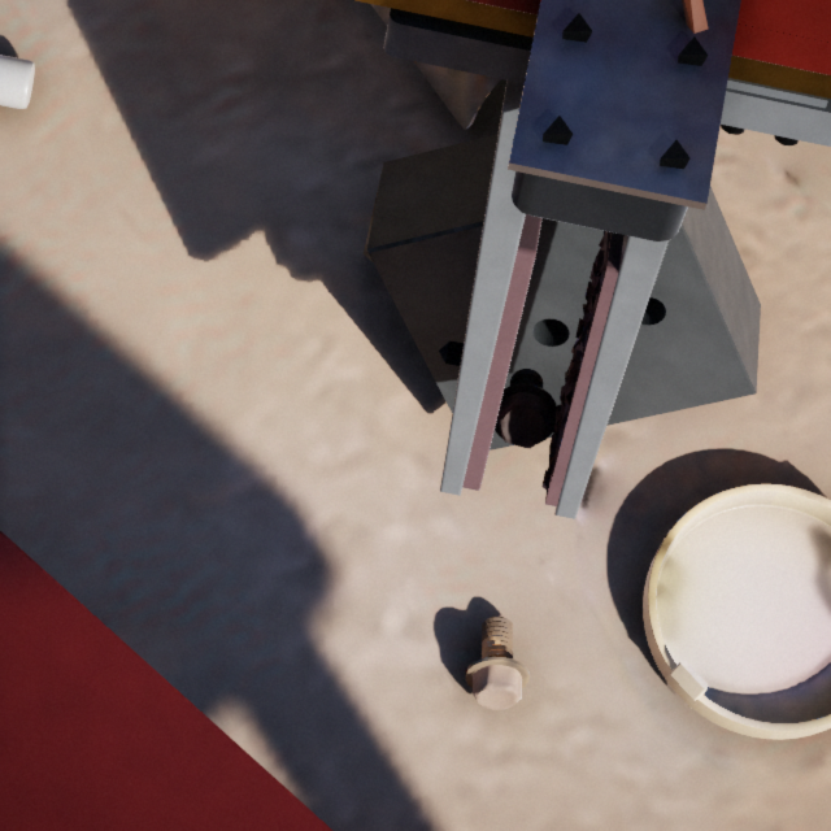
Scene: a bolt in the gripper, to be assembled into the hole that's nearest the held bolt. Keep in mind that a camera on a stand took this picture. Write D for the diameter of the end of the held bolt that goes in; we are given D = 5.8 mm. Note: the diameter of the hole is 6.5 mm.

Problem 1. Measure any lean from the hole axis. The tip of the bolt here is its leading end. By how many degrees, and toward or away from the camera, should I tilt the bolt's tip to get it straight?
19 degrees, toward the camera.

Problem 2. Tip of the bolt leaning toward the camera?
No

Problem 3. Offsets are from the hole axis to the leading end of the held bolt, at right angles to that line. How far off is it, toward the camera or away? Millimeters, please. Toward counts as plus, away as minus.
-3 mm

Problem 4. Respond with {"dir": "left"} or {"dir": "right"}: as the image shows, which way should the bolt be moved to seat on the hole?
{"dir": "right"}

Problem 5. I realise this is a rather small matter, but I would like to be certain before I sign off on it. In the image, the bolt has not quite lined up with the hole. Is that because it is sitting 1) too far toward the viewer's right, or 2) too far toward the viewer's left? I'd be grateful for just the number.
2
